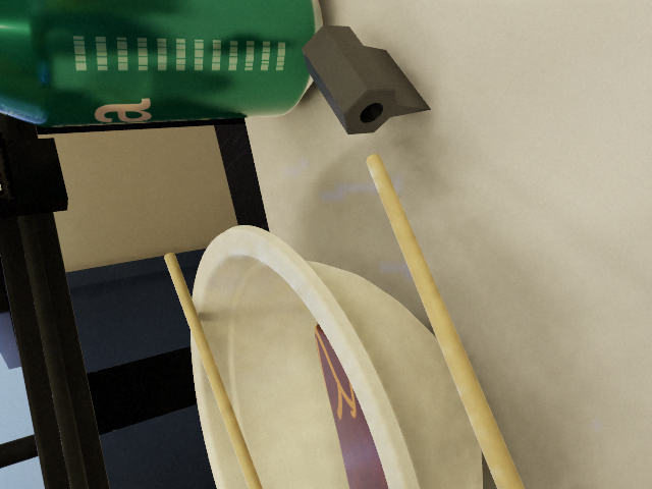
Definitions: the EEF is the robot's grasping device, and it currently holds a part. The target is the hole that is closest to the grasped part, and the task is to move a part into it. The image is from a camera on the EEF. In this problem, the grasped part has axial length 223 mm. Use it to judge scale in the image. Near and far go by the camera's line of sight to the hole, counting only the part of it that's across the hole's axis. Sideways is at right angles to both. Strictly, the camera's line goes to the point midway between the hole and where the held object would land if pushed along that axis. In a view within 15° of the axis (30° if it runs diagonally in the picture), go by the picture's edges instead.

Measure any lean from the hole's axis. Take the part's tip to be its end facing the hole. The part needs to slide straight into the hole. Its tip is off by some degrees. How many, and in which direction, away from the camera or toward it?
16 degrees, away from the camera.
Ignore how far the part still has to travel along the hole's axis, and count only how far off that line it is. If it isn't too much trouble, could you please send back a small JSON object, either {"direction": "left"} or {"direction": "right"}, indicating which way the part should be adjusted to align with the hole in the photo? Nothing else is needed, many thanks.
{"direction": "right"}
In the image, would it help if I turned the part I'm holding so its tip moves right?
No
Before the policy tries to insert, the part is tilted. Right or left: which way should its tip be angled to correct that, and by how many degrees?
Left, 6 degrees
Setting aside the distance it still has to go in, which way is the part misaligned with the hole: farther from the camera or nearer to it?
Farther
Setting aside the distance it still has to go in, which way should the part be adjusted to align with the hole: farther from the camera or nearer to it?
Nearer
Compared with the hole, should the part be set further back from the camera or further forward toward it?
Further forward
